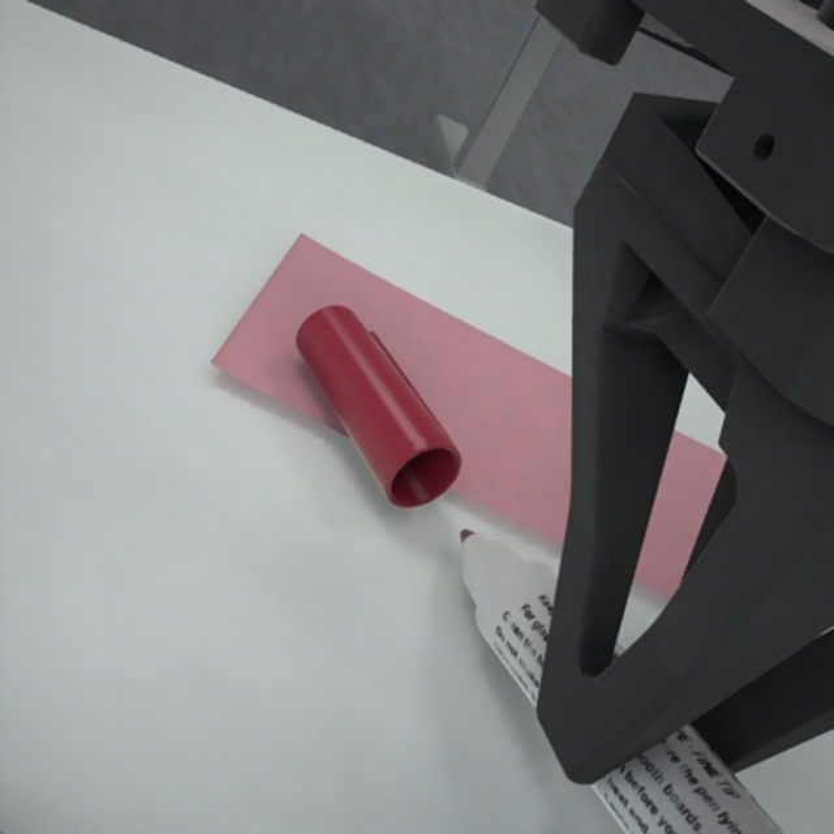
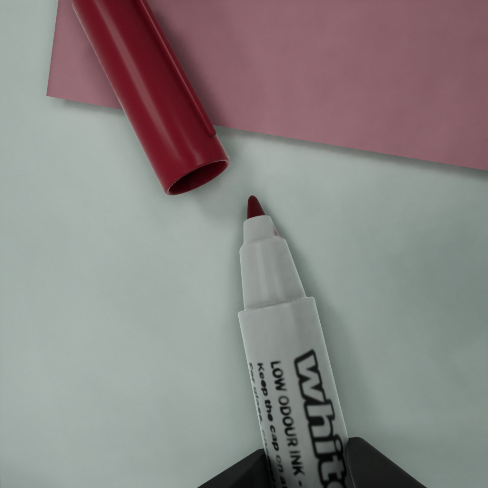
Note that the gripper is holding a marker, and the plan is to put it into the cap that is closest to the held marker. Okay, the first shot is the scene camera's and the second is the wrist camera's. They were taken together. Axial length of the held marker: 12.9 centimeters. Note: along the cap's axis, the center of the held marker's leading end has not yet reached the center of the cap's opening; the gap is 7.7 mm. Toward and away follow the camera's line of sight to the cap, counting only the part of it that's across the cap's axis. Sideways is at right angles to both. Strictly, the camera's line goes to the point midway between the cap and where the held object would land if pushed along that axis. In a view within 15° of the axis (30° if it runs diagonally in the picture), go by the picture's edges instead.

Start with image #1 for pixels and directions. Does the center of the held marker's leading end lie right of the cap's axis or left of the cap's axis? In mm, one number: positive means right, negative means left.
0

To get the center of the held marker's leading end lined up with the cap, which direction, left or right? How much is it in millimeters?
0 mm

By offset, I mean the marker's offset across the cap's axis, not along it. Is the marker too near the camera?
No

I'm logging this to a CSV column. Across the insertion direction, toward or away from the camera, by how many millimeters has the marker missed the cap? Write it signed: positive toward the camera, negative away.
-10

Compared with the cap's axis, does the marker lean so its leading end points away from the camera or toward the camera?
away

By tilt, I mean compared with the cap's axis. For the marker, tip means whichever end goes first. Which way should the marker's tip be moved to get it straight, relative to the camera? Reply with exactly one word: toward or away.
toward

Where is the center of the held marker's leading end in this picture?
[462, 530]

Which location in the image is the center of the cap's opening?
[425, 477]

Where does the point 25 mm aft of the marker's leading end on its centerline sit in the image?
[519, 602]

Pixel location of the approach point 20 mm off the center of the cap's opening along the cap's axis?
[478, 555]

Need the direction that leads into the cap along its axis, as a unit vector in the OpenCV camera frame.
[-0.45, -0.64, 0.62]

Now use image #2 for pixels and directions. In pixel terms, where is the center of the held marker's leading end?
[251, 194]

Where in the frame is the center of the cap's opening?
[198, 178]

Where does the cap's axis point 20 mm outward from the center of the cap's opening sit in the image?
[241, 261]

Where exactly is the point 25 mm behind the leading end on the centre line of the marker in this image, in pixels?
[275, 304]

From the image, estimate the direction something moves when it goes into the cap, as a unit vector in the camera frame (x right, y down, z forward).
[-0.46, -0.89, 0.01]

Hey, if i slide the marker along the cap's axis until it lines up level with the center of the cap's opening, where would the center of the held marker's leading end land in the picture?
[235, 164]

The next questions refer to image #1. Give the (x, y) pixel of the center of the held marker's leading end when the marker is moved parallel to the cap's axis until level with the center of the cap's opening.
[443, 502]

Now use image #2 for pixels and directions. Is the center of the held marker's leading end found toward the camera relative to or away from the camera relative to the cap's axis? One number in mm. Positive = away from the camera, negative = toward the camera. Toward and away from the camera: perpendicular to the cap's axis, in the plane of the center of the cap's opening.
5

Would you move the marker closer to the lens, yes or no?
Yes
